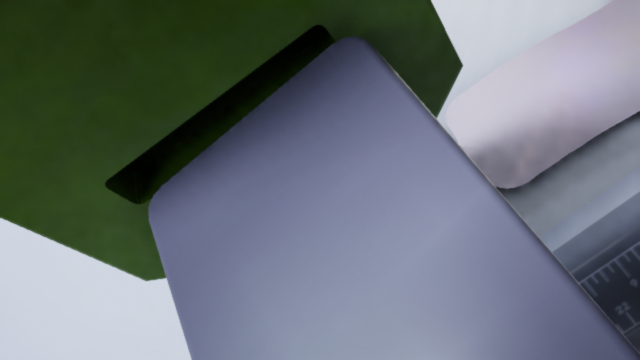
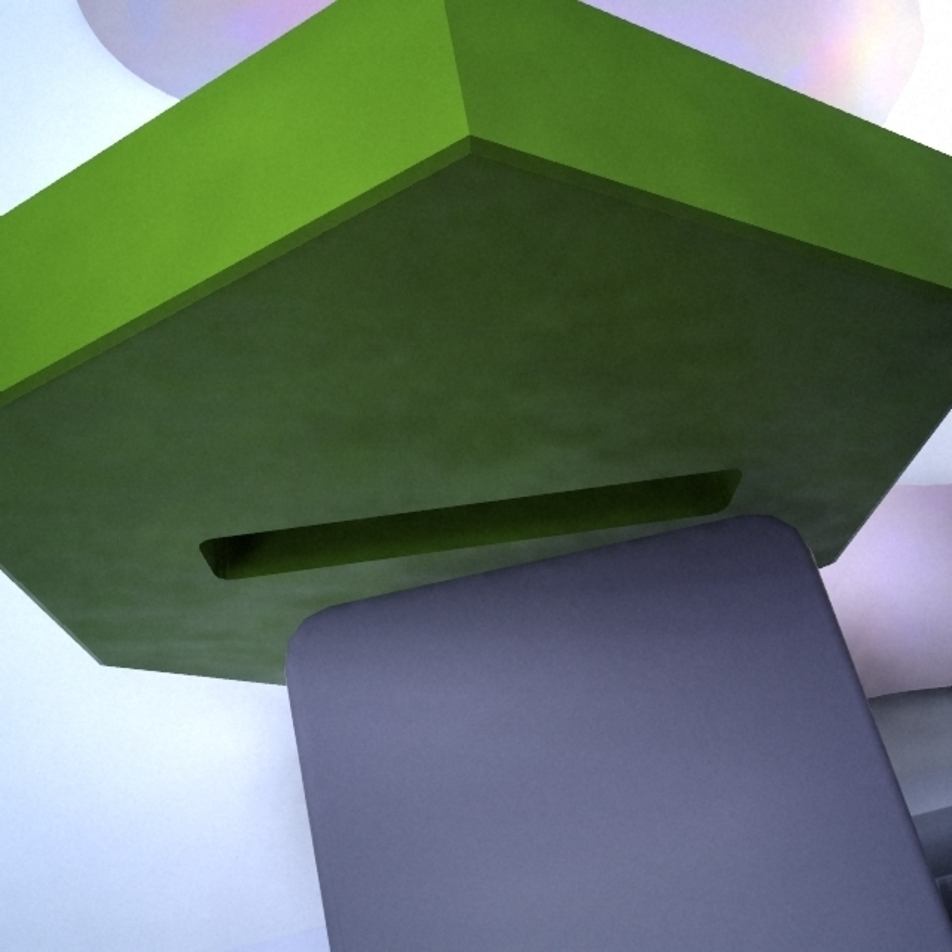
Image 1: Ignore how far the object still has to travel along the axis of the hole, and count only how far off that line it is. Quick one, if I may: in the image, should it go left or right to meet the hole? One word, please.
left
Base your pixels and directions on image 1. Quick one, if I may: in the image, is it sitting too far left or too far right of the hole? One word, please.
right
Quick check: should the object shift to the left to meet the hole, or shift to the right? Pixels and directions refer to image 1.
It should shift to the left.
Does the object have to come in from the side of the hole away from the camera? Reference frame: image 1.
No
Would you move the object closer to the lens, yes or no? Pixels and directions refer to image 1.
No
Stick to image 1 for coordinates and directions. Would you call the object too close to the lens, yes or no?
Yes
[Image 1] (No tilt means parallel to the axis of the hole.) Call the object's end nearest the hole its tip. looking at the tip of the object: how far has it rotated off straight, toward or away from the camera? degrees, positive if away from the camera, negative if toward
-2°
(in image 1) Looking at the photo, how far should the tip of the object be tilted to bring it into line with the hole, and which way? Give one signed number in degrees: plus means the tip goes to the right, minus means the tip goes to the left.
6°
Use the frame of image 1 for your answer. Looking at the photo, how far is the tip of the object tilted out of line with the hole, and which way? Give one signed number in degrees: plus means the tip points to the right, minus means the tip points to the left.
-6°
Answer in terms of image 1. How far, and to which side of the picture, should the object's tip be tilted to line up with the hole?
6° to the right
